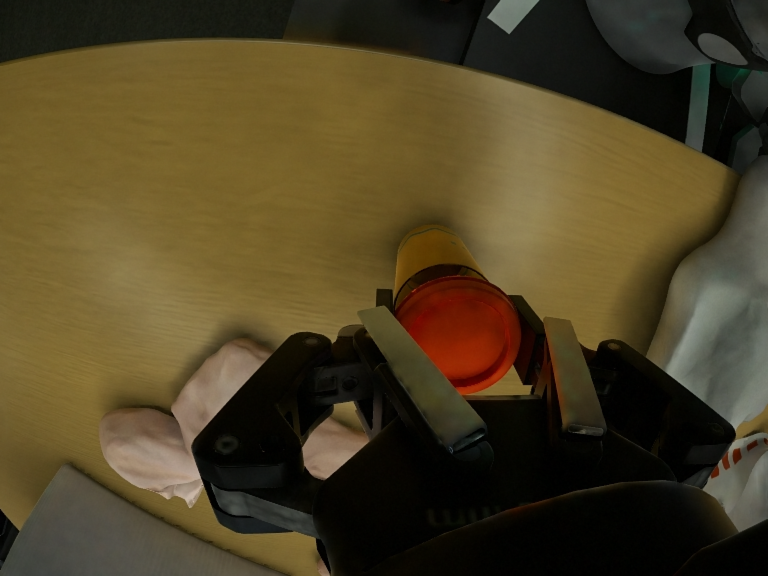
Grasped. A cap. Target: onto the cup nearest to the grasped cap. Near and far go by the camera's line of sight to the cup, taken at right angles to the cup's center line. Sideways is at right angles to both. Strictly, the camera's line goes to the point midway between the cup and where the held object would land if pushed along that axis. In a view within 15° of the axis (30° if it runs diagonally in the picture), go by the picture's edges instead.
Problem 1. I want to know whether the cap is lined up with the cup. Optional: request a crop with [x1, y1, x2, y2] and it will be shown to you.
[370, 210, 570, 410]
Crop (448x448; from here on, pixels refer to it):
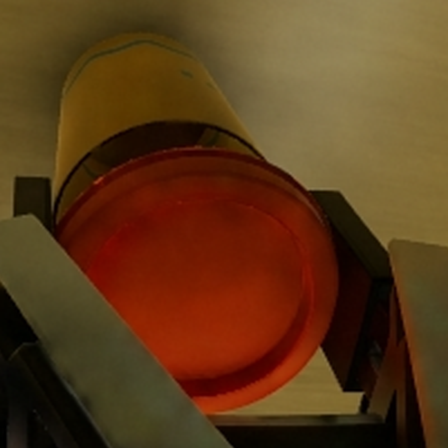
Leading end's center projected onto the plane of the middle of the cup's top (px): (170, 226)
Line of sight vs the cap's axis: 34°

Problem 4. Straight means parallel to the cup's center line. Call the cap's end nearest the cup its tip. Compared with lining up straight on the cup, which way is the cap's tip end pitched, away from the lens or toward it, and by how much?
Away from the lens, 3°

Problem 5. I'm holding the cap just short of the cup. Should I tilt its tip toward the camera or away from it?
Toward the camera.
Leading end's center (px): (190, 282)
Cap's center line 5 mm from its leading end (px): (195, 298)
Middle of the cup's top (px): (170, 224)
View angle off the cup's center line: 33°
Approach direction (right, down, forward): [-0.06, -0.47, 0.88]
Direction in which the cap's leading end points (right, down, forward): [-0.03, -0.42, 0.91]
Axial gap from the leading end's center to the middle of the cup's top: 19.1 mm
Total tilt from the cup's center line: 3°
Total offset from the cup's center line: 0.3 mm
